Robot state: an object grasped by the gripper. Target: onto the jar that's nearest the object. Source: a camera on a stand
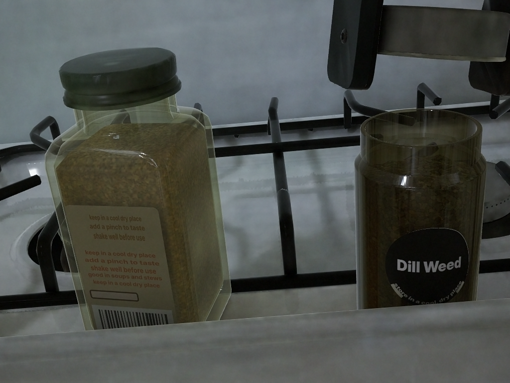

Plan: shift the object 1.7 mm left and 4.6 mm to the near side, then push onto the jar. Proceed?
Not yet. That move goes the wrong way. Tilt the object's tail end 6° left and 11° to the near side, pivoting on its bottom. Shift the object 1.7 mm left and 4.6 mm to the far side. Then push it straight on.
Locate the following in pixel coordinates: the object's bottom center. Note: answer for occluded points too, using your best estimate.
(427, 55)
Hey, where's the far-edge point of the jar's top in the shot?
(420, 108)
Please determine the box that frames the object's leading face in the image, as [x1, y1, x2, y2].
[353, 49, 505, 62]
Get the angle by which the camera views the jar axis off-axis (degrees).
71°
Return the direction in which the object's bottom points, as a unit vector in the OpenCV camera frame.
[-0.06, 0.96, 0.27]
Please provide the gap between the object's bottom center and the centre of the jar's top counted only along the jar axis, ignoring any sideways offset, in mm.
24.4 mm
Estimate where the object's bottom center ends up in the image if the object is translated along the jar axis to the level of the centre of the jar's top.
(424, 130)
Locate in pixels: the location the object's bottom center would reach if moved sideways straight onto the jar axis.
(421, 52)
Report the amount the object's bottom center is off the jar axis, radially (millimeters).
4.9 mm
